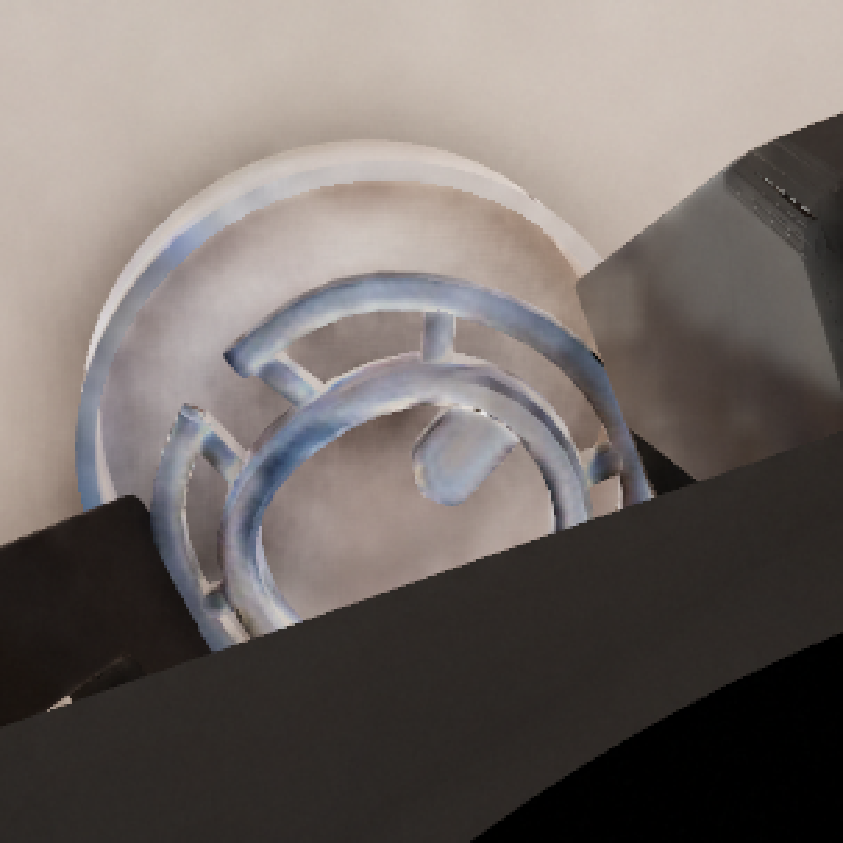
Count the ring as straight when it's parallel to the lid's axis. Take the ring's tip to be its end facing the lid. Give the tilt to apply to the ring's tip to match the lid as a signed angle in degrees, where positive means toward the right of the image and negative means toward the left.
-9.8°

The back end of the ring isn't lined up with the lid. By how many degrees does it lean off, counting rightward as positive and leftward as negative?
-9.8°

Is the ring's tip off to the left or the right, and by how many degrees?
The right, 9.8°

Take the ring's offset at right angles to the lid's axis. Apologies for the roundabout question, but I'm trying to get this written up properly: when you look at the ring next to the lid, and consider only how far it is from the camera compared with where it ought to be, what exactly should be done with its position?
Move it closer to the camera

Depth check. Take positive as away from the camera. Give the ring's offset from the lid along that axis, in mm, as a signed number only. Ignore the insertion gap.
+2.4

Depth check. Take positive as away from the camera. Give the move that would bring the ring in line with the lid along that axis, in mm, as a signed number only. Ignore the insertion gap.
-2.4
